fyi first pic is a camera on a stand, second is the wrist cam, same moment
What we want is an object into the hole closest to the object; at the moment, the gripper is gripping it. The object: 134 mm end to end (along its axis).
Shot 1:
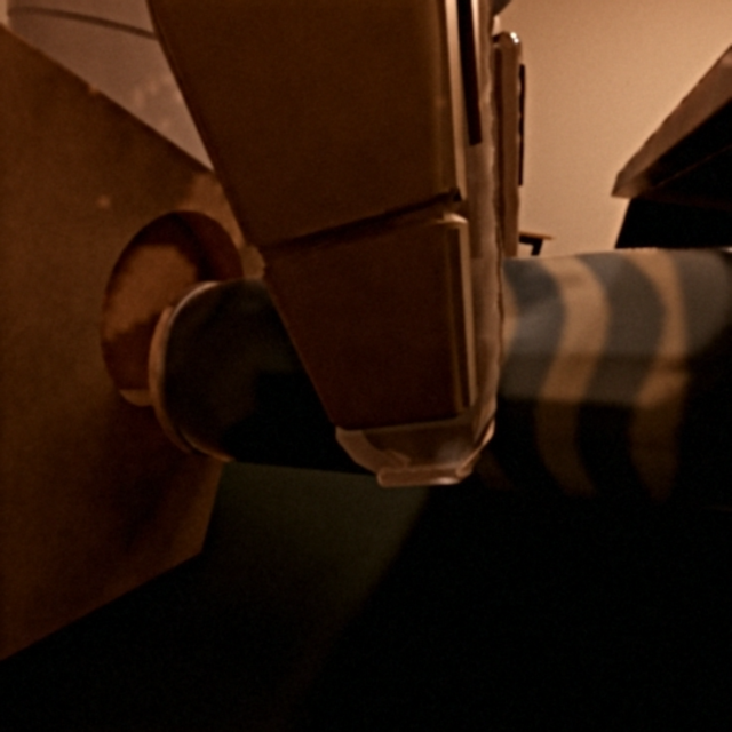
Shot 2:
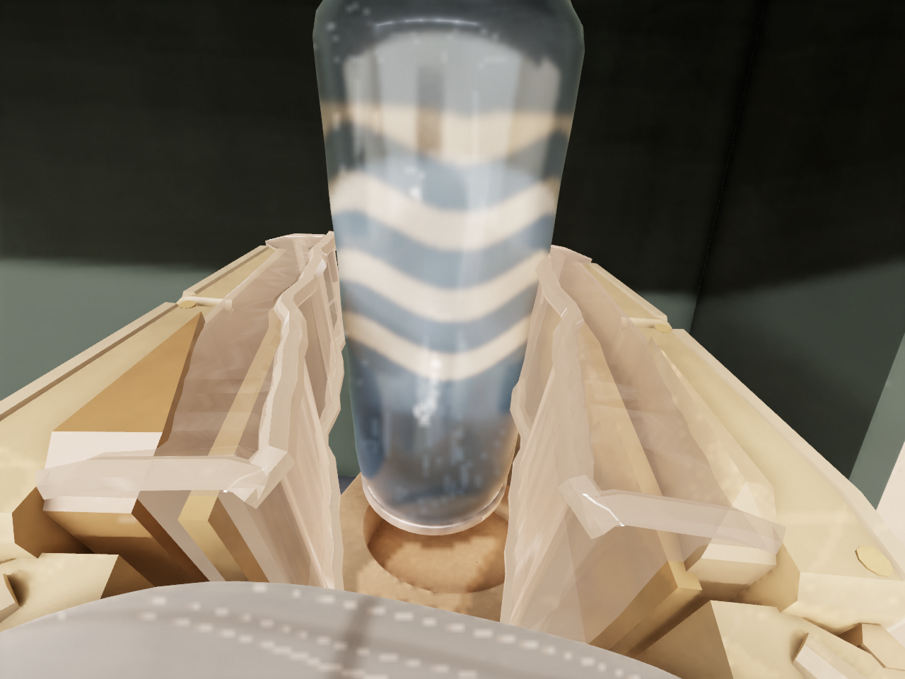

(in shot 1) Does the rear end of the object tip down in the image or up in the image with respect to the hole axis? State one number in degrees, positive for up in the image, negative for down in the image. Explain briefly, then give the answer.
Leading end at (215, 369)
50 mm back along its center line: (374, 372)
If it were straight, that would be at (371, 418)
The difference has a component of 45.0 px up in the image
At about 3.83 px/mm, that's 45.0 / 3.83 = 11.7 mm
Its rear end leans asin(11.7 / 50) = 14° that way, so its leading end points down in the image
Final answer: +14

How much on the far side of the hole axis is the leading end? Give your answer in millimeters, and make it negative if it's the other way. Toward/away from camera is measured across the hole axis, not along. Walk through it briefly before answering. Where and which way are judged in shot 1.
Shot 1: leading end at (215, 369), hole at (185, 314)
Shot 2: leading end at (435, 469), hole at (450, 518)
Let g be the gap along the axis, d the offset away from shot 1's camera, and s the offset downward in shot 1
s ≈ 12.9 mm
In shot 1 it looks 12.0 mm out along the axis: 0.78 g + 0.62 d - 0.04 s = 12.0
In shot 2 it looks -6.6 mm across the axis (right is positive): -0.95 d + 0.32 s = -6.6
Solving: g = 7.1 mm, d = 11.3 mm
Final answer: +11.3

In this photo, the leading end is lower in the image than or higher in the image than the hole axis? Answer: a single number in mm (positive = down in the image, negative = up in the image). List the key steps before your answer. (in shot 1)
Leading end at (215, 369), hole at (185, 314)
Gap along the axis ≈ 6.8 mm
Pushed straight in, it lands at (196, 363)
Its miss has a component of 44.7 px down in the image
Scale that way ≈ 3.46 px/mm
Offset = 44.7 / 3.46 = 12.9 mm
Final answer: +12.9
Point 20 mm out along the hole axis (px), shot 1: (246, 330)
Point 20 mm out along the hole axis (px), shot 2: (453, 464)
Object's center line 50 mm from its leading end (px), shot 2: (438, 351)
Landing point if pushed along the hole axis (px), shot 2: (434, 486)
